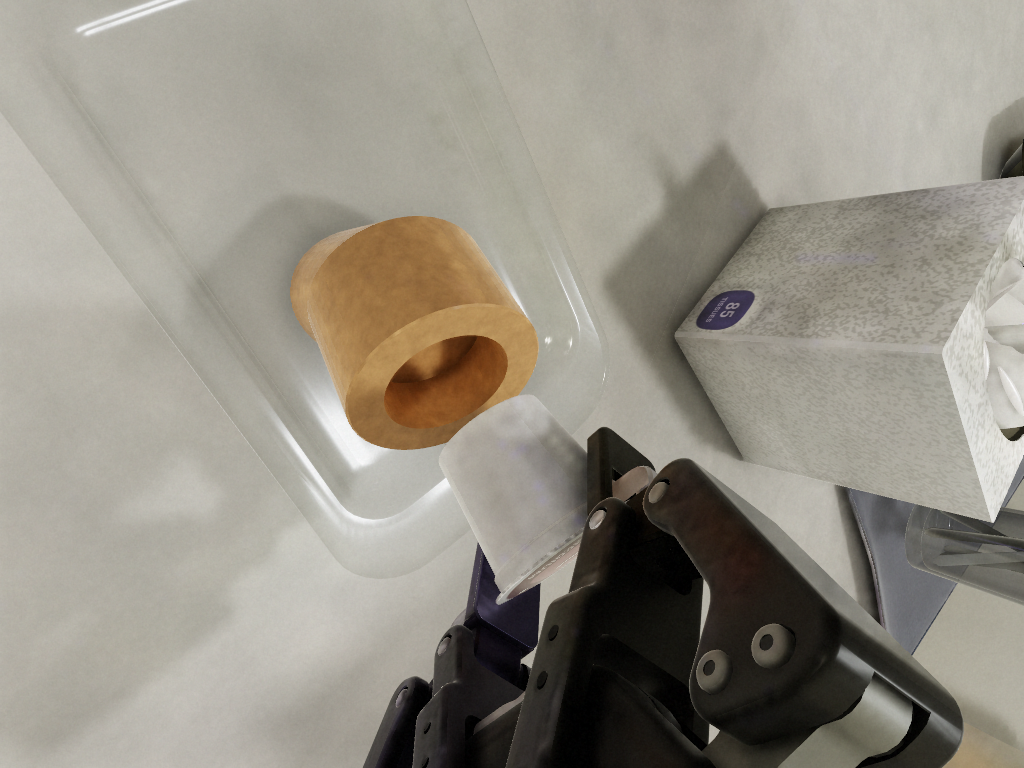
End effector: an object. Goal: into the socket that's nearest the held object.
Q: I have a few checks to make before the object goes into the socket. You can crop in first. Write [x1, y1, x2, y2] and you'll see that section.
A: [300, 250, 670, 620]
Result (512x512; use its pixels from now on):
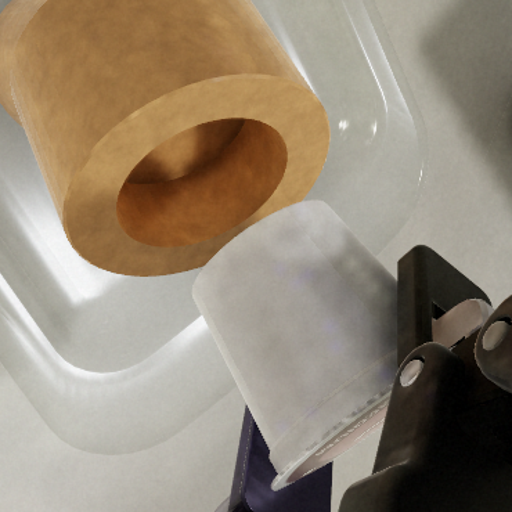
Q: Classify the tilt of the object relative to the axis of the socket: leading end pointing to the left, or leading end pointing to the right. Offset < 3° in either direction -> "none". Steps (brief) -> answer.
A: Leading end at (261, 251)
30 mm back along its center line: (338, 363)
If it were straight, that would be at (322, 362)
The difference has a component of 14.6 px to the right
At about 4.85 px/mm, that's 14.6 / 4.85 = 3.0 mm
Its rear end leans asin(3.0 / 30) = 6° that way, so its leading end points to the left
Final answer: left
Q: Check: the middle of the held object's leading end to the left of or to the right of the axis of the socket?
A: right
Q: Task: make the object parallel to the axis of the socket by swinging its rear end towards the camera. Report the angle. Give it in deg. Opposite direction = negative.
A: 12
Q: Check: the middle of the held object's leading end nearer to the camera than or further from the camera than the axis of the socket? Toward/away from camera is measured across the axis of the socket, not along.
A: further
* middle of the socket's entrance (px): (204, 186)
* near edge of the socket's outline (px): (175, 134)
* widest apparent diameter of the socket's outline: 184 px
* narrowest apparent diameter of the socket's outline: 109 px
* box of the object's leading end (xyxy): [190, 198, 328, 301]
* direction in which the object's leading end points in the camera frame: [-0.55, -0.76, 0.35]
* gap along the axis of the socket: 17.1 mm
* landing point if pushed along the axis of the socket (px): (230, 196)
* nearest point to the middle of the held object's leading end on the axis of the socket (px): (235, 243)
